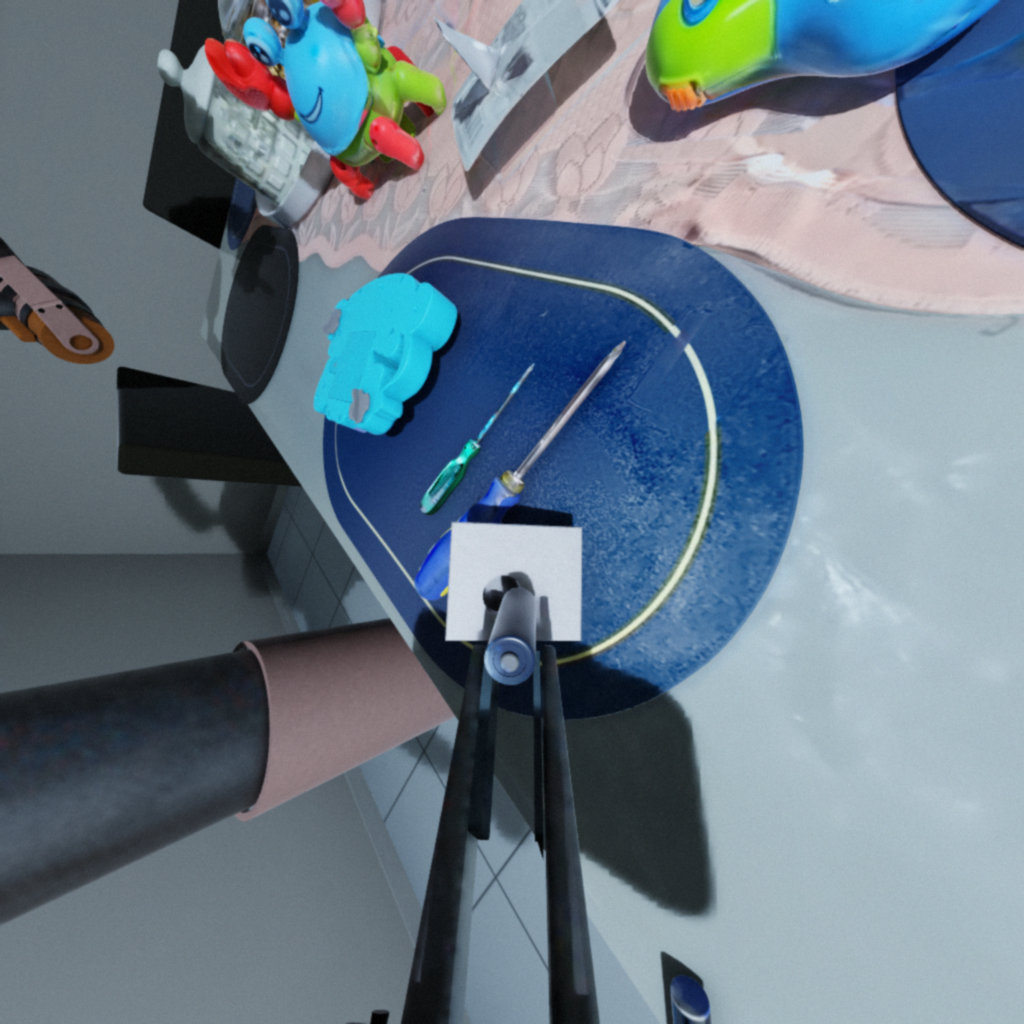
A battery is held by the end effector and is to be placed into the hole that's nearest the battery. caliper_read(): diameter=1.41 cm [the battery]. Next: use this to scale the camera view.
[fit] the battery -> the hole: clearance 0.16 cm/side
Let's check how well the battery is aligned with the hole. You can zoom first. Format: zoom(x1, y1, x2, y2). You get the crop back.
zoom(460, 560, 590, 690)
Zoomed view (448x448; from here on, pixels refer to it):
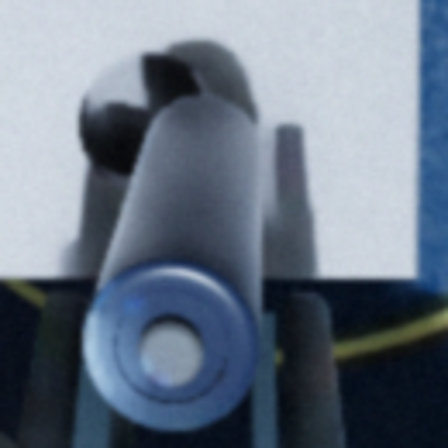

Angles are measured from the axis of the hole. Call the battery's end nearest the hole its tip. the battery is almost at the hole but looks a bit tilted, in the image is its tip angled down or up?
its tip is angled up.

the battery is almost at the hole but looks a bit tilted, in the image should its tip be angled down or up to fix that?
its tip should be angled down.

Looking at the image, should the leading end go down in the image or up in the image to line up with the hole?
up

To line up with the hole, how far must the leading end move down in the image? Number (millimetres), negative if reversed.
-2.6

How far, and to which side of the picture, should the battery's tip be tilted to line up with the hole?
11° to the left

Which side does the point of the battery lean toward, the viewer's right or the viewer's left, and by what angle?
The viewer's right, 11°

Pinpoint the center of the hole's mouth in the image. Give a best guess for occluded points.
[148, 122]

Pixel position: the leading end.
[203, 151]

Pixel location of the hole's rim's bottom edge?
[148, 194]

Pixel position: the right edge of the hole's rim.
[216, 121]

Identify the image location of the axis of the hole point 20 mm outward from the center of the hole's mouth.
[166, 147]

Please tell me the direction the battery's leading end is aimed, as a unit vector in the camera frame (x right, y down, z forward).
[0.07, -0.05, 1.00]

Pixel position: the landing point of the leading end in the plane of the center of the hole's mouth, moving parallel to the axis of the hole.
[195, 143]
